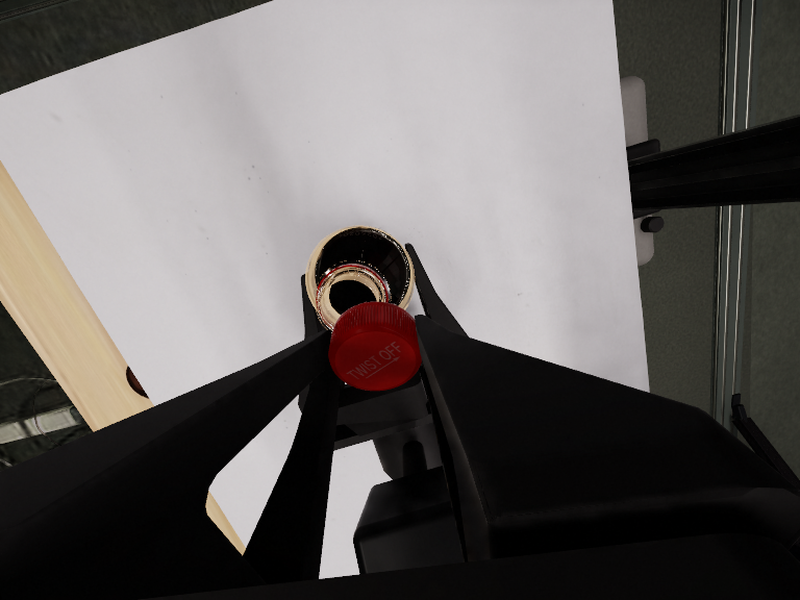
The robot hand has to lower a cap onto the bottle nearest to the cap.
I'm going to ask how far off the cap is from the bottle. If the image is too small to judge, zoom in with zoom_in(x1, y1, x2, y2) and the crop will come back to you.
zoom_in(220, 200, 450, 430)
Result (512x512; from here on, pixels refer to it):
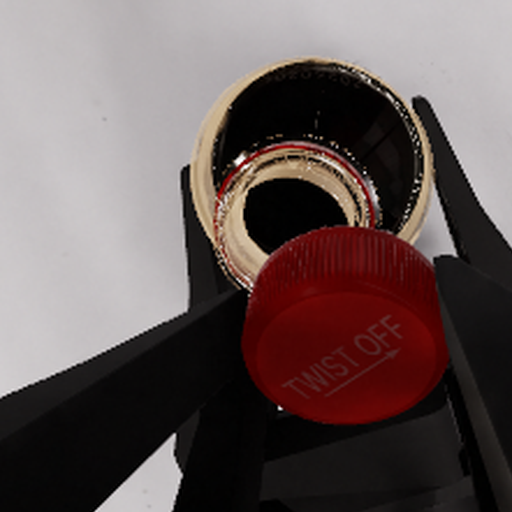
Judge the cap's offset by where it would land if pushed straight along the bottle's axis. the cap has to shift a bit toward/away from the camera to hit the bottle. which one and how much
toward, 4.2 mm
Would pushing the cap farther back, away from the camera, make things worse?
Yes
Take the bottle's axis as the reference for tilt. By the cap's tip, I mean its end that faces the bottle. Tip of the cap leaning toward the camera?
Yes
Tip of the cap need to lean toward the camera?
No
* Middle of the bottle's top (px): (287, 241)
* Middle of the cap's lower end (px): (348, 303)
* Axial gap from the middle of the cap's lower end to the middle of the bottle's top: 0.0118 m
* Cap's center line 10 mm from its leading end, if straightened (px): (347, 329)
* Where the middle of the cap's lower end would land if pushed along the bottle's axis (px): (350, 277)
